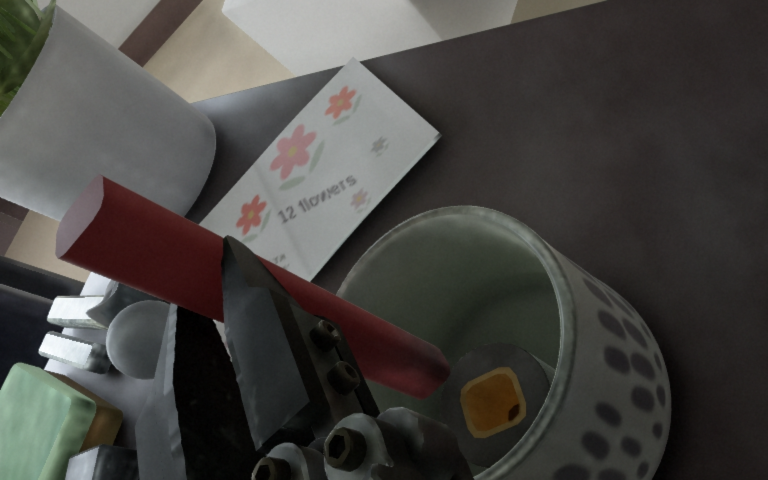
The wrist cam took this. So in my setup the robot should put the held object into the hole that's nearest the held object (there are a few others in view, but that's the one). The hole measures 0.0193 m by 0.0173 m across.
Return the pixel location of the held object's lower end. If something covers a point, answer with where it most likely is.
(427, 372)
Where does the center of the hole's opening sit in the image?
(491, 402)
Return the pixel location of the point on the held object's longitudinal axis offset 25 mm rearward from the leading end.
(381, 351)
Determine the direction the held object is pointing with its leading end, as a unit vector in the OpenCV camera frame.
[0.62, 0.41, 0.67]
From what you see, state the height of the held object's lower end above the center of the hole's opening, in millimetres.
24.6
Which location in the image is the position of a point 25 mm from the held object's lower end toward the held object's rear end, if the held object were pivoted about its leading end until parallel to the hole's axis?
(383, 352)
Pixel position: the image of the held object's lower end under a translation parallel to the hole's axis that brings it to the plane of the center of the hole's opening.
(463, 389)
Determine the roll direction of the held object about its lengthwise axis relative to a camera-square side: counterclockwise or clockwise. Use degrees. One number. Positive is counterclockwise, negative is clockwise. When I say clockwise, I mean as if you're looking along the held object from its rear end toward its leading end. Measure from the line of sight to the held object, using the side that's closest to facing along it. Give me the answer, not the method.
-30
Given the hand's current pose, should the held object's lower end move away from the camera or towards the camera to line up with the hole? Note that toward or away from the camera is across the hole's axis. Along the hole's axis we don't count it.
towards
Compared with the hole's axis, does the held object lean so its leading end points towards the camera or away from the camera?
towards
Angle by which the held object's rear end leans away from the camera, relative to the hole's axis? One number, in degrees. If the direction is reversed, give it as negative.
2
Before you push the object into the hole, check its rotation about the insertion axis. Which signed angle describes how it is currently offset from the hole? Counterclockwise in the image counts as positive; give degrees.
+16°
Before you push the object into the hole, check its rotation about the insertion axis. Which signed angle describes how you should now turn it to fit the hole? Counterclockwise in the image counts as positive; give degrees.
-16°
